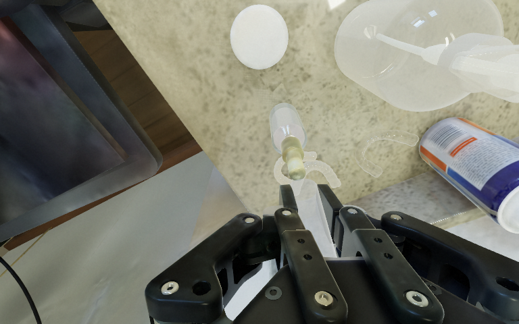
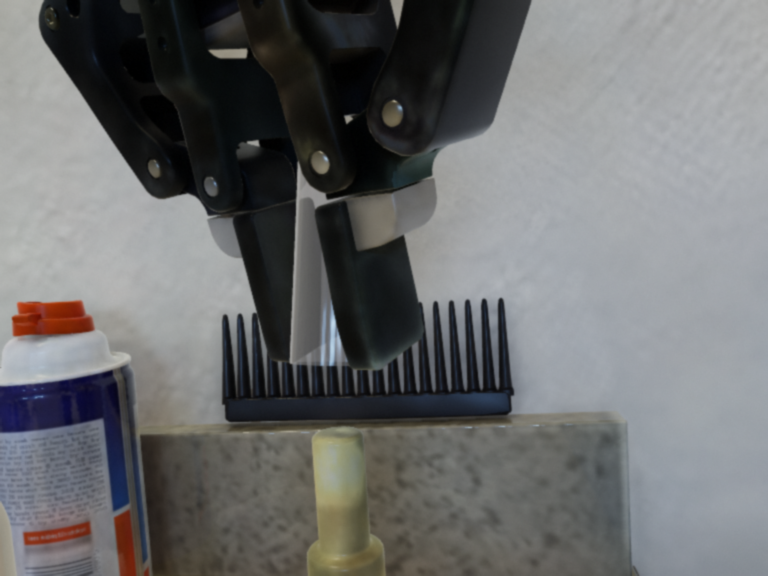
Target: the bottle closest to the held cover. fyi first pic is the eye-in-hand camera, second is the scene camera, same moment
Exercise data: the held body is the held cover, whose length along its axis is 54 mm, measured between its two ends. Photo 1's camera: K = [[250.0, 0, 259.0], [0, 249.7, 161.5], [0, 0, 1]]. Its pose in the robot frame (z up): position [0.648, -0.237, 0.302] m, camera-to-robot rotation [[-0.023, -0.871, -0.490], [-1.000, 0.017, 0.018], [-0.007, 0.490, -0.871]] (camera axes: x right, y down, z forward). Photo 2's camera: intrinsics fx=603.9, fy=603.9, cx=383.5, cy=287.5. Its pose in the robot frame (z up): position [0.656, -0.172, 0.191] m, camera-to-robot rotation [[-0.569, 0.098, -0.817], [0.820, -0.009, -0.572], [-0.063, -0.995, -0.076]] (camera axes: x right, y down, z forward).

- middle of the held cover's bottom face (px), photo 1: (302,189)
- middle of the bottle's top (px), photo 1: (297,174)
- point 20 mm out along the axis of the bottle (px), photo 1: (301,190)
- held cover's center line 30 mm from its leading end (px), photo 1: (310,226)
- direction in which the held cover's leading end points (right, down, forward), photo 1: [-0.02, -0.63, 0.78]
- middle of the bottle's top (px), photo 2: (337,432)
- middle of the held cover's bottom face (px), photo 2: (335,363)
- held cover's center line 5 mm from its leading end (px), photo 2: (335,342)
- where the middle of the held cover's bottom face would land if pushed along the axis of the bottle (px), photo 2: (340,429)
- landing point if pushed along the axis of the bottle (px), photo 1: (299,177)
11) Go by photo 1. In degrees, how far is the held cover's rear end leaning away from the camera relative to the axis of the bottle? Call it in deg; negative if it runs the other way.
9.7
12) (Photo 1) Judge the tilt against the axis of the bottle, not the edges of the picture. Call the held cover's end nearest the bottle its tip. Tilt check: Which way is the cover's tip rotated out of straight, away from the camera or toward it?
The tip is rotated 9.7° toward the camera.
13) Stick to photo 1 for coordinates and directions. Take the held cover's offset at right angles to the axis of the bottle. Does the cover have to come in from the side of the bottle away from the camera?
Yes
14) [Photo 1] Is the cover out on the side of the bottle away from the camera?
Yes
